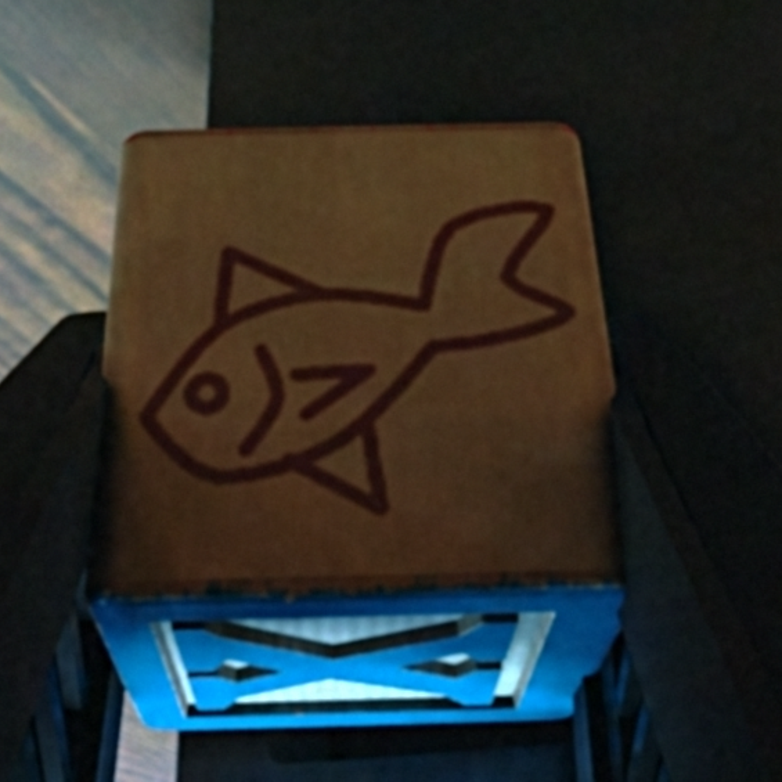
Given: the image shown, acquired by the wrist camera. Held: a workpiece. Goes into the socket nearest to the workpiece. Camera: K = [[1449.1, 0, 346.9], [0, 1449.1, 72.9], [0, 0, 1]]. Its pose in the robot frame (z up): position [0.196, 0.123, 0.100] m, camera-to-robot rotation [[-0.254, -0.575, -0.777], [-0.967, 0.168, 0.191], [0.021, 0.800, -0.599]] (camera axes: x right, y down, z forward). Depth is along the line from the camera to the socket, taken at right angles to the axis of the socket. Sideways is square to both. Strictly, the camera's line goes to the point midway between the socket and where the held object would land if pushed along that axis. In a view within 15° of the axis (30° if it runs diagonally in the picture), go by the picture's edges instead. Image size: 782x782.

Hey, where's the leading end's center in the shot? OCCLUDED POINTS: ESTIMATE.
[353, 512]

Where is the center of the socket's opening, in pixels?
[470, 525]

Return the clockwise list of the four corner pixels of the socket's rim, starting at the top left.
[273, 359], [648, 312], [715, 731], [269, 765]

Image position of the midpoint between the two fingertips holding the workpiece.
[357, 389]

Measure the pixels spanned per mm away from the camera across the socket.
12.9

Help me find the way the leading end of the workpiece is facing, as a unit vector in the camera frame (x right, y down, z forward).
[0.00, 0.60, 0.80]

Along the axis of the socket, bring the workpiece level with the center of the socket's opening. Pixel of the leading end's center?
[366, 532]

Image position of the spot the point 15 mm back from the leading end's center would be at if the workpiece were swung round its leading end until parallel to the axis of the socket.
[301, 435]

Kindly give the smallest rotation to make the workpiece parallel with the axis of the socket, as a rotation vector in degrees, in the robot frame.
[0, 0, 14]

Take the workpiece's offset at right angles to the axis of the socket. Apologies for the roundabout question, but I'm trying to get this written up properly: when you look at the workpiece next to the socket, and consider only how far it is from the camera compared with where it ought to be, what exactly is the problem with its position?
It's too far from the camera

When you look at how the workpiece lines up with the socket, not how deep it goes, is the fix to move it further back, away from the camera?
No

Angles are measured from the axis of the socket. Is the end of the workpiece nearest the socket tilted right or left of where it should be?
left

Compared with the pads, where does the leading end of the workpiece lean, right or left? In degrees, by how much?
0°

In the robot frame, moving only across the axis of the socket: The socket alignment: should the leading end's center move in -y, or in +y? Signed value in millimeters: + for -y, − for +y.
+8.1

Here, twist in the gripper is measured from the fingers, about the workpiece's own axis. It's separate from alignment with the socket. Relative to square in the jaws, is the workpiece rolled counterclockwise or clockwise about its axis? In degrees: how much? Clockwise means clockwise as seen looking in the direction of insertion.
2° counterclockwise

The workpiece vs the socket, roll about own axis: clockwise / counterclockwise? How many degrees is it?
0°
